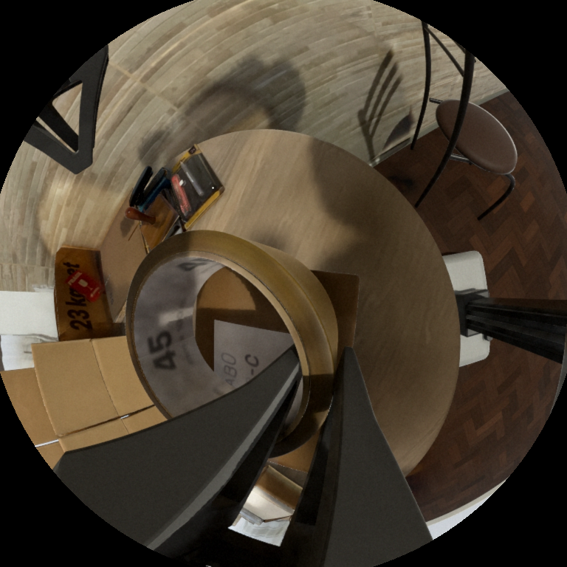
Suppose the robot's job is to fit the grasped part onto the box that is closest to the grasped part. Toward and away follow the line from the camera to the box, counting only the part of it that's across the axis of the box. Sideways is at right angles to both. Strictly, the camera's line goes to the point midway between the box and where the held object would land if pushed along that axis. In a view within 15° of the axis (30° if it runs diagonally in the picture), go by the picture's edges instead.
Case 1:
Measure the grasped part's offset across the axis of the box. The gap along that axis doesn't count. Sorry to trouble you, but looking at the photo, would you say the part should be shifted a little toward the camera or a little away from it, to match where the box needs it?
away
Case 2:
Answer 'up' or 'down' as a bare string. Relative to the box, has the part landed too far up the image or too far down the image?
up
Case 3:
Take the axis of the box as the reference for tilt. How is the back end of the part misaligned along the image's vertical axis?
Tilted down
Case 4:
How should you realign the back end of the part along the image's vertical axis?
Tilt it up
